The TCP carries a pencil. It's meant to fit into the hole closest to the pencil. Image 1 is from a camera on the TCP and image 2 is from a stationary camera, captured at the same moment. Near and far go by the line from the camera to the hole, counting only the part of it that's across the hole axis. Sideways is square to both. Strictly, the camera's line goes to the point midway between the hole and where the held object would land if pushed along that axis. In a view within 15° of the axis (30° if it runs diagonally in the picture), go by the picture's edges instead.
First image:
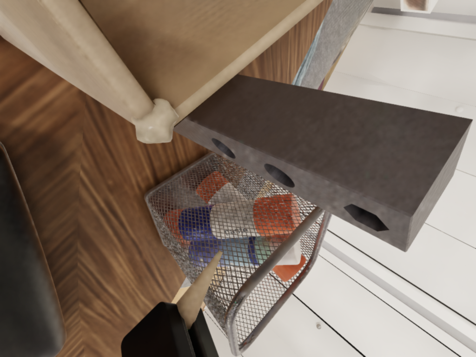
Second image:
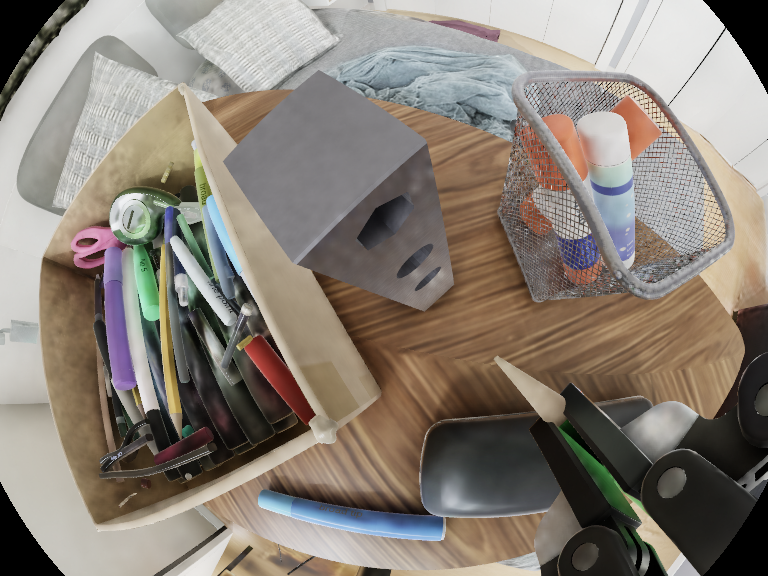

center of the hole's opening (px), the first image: x=279, y=175
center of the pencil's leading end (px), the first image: x=221, y=251
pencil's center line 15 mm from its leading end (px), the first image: x=197, y=291
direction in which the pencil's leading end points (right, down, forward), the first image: [0.51, -0.85, 0.11]
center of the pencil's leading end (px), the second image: x=495, y=357
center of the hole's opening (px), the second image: x=415, y=261
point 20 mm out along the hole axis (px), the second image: x=465, y=315
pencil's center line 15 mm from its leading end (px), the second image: x=536, y=393
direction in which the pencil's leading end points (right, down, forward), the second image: [-0.71, -0.62, 0.33]
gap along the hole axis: 33 mm
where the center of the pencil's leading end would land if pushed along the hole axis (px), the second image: x=411, y=264
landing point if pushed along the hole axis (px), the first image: x=279, y=174

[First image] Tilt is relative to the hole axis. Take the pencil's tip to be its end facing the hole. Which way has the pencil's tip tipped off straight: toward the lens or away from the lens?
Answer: Toward the lens, by 5°.

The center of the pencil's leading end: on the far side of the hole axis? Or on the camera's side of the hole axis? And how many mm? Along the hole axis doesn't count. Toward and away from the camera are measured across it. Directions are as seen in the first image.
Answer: 2 mm to the camera's side

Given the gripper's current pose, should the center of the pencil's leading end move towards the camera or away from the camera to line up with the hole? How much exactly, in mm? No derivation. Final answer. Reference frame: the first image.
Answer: 2 mm away

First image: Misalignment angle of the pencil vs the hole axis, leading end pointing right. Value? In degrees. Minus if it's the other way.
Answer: -7

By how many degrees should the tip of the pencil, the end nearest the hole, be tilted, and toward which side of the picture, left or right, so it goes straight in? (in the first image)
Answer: 7° to the right

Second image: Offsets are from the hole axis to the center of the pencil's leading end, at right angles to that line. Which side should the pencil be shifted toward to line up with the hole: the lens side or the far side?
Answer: the far side

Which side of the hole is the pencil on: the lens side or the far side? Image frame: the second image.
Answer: the lens side

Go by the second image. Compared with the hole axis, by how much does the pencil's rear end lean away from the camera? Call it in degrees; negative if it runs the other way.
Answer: -3

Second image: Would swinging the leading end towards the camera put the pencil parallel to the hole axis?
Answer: yes
